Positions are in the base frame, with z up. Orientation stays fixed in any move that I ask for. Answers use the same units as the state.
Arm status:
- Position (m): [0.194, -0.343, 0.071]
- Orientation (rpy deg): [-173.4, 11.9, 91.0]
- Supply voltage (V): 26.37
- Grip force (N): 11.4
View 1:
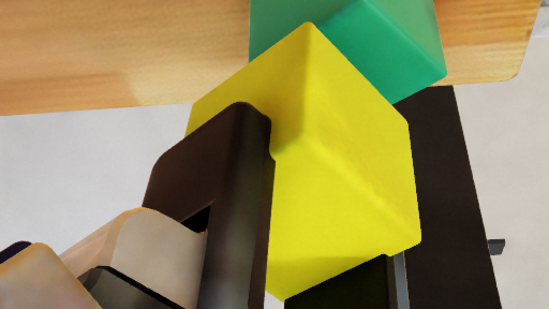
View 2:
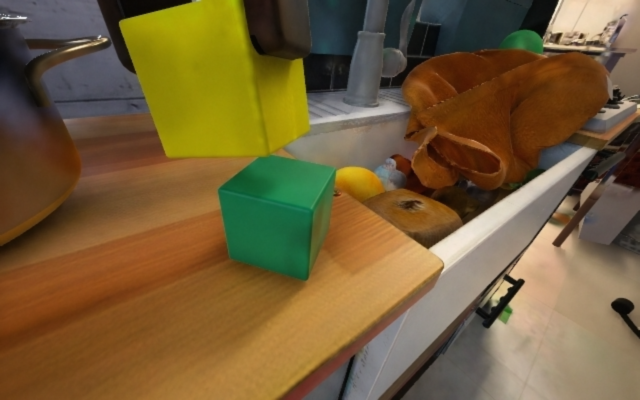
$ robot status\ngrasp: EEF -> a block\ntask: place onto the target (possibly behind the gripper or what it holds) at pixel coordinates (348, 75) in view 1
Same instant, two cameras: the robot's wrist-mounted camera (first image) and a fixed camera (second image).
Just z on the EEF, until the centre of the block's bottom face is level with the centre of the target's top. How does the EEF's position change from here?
[0.000, 0.000, -0.011]
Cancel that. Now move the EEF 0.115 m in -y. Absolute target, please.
[0.194, -0.458, 0.071]
